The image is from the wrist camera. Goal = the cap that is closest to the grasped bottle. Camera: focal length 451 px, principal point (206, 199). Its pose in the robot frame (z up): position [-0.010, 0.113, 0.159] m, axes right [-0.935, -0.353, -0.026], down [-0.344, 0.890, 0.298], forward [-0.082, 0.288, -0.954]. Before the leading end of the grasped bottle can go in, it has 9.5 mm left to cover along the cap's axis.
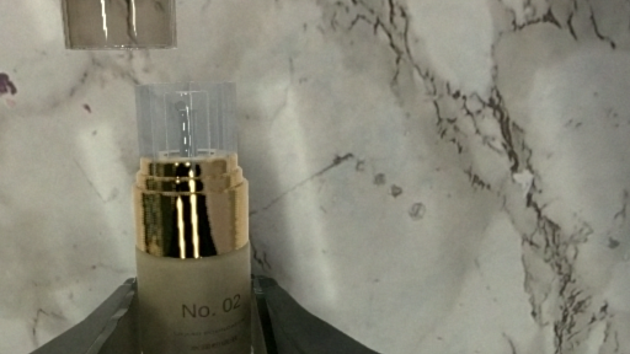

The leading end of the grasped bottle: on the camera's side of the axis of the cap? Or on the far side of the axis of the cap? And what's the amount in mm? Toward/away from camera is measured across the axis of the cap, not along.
Unclear from this view: somewhere between 27 mm to the camera's side and 4 mm to the camera's side. I'd look again from closer, or from another side.
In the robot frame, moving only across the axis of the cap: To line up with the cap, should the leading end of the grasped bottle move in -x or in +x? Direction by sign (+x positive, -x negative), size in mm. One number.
18
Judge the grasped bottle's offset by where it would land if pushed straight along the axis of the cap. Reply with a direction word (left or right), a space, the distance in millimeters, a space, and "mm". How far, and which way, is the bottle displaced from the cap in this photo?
right 18 mm
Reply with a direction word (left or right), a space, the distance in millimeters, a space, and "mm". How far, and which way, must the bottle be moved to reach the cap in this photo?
left 18 mm
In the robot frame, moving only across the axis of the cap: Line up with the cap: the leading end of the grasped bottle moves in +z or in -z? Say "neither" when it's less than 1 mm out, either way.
-z
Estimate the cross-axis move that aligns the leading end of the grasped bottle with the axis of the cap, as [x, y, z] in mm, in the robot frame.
[18.3, 7.3, -13.6]
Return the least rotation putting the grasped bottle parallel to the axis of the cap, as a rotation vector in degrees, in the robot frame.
[-4, -2, -1]
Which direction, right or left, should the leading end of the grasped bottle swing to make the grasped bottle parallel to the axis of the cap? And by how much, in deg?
0°
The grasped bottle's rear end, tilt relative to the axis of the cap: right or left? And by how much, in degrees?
0°
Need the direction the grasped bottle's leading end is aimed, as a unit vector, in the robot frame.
[0.39, -0.92, -0.08]
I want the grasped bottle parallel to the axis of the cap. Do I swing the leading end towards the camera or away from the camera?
Towards
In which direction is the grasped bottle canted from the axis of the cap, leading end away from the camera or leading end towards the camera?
Away
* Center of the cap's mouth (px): (122, 49)
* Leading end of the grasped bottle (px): (185, 83)
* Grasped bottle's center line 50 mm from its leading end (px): (192, 254)
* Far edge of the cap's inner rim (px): (125, 50)
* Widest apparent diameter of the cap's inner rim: 105 px
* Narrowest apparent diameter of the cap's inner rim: 2 px
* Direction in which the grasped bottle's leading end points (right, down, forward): [-0.03, -0.97, -0.22]
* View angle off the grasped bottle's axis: 88°
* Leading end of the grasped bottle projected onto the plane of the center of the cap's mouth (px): (184, 46)
